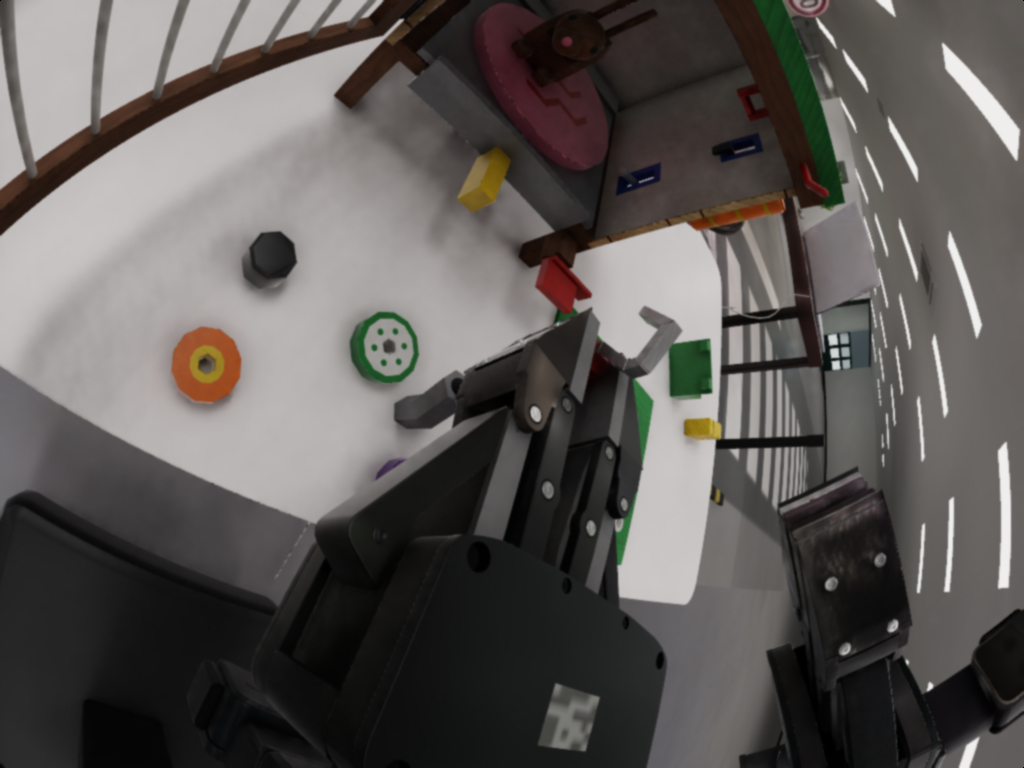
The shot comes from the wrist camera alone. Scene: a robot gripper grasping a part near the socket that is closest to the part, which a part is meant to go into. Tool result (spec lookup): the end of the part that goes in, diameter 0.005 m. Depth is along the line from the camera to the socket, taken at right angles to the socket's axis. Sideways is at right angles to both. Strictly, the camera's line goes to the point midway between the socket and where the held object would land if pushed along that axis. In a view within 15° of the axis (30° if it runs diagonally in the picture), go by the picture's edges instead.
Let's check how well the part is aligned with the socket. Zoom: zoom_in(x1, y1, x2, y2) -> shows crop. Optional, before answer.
zoom_in(410, 350, 510, 450)
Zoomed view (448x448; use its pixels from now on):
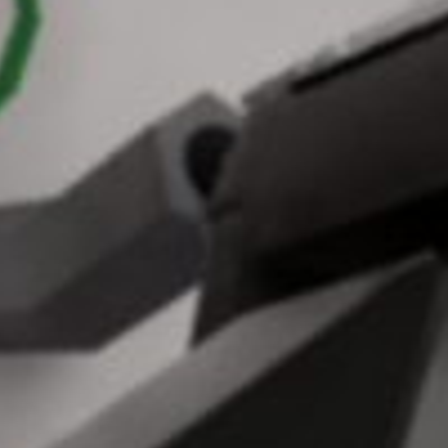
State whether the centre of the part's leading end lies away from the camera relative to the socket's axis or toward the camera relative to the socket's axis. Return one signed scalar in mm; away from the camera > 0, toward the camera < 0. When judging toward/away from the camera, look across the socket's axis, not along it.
-9.1
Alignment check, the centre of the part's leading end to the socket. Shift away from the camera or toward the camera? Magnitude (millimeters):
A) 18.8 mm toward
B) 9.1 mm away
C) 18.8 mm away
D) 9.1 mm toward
B
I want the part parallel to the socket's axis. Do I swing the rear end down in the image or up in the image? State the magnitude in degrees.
Unclear from this view: probably between 27.0 deg up and 3.0 deg down. A closer look or another angle would help.
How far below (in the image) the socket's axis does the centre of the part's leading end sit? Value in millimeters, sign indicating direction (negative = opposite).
4.5
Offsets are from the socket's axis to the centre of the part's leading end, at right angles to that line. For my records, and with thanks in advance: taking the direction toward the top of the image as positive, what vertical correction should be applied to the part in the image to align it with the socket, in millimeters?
+4.5 mm
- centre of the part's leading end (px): [210, 235]
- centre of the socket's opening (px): [225, 170]
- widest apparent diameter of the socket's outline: 101 px
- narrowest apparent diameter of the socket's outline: 71 px
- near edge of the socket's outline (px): [195, 191]
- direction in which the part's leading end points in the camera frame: [-0.71, 0.25, 0.66]
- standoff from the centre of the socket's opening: 2.1 mm
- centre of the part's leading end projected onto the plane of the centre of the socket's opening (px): [198, 243]
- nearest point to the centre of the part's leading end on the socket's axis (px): [237, 162]
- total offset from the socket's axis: 10.1 mm
